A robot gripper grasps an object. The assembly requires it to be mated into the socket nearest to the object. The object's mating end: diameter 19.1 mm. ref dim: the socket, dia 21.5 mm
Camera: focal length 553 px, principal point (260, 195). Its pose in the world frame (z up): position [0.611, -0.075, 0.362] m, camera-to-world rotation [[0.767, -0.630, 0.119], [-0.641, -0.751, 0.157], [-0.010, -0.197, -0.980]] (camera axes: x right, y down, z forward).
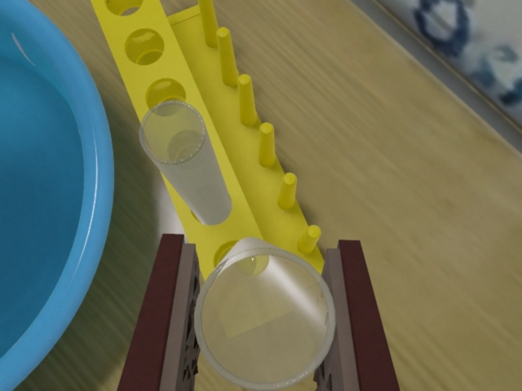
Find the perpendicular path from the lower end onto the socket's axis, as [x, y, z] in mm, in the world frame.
[-7.7, 3.4, 0.0]

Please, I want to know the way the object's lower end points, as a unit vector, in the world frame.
[0.06, 0.13, -0.99]

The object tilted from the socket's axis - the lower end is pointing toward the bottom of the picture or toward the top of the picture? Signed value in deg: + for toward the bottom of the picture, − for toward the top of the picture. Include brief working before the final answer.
Lower end at (250, 256)
50 mm back along its center line: (252, 261)
If it were straight, that would be at (247, 245)
The difference has a component of 16.2 px toward the bottom of the picture
At about 2.45 px/mm, that's 16.2 / 2.45 = 6.6 mm
Its tail end leans asin(6.6 / 50) = 8° that way, so its lower end points toward the top of the picture
Answer: -8

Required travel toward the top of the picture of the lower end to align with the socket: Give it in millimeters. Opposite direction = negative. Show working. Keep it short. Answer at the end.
Lower end at (250, 256), socket at (234, 261)
Gap along the axis ≈ 2.6 mm
Pushed straight in, it lands at (250, 256)
Its miss has a component of 4.6 px toward the top of the picture
Scale that way ≈ 2.0 px/mm
Offset = 4.6 / 2.0 = 2.3 mm
Answer: -2.3

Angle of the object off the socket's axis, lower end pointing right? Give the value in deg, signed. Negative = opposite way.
-2

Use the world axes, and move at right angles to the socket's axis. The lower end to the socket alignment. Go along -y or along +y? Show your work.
Move right ≈ -8.1 mm, along [0.77, -0.64, 0.00]
Move toward the bottom of the picture ≈ 2.3 mm, along [-0.64, -0.77, 0.00]
y: -8.1 × -0.64 + 2.3 × -0.77 = 3.4 mm
Answer: +y
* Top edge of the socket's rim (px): (235, 239)
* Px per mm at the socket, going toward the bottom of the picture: 2.0
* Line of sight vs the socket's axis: 6°
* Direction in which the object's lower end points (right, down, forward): [-0.03, 0.07, 1.00]
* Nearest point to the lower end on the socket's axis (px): (234, 261)
